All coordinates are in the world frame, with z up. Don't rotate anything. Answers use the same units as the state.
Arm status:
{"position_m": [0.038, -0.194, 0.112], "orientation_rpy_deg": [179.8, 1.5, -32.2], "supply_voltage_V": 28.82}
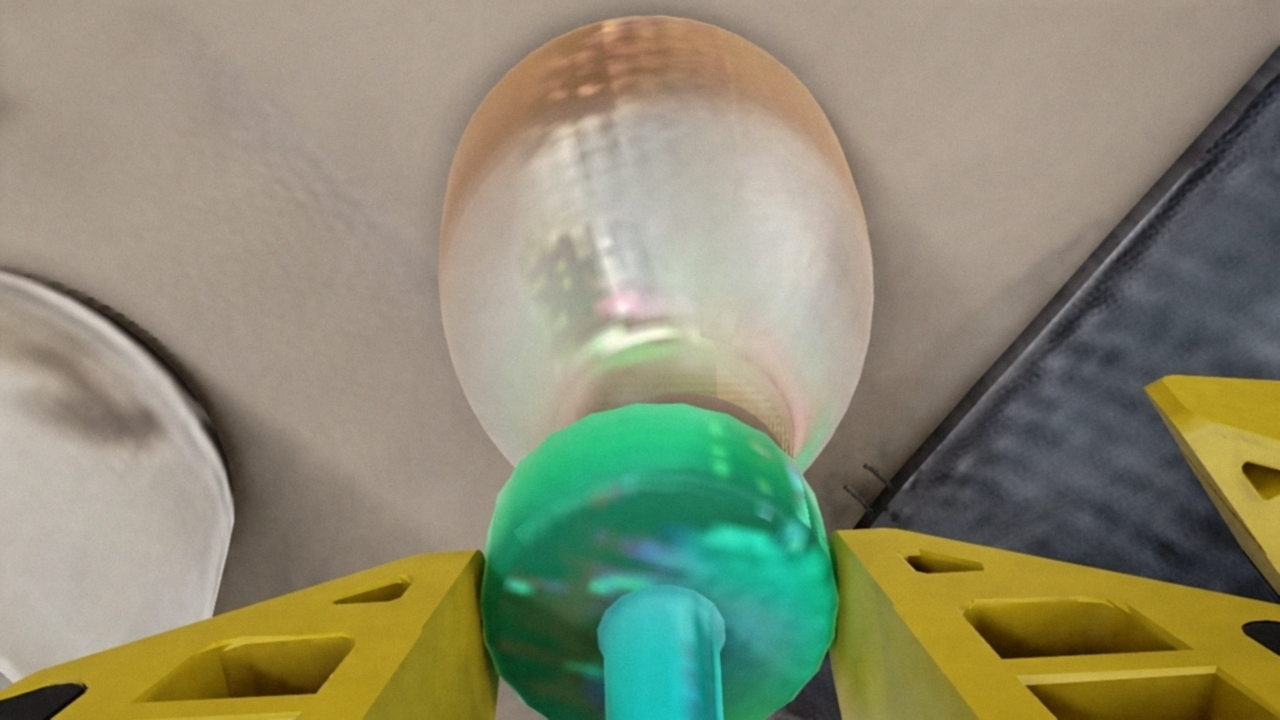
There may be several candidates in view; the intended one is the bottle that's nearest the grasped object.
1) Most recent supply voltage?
28.82 V
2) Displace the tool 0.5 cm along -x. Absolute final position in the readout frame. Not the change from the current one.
[0.033, -0.194, 0.112]
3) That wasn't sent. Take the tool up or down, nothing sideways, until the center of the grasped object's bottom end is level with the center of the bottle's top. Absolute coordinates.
[0.038, -0.194, 0.100]
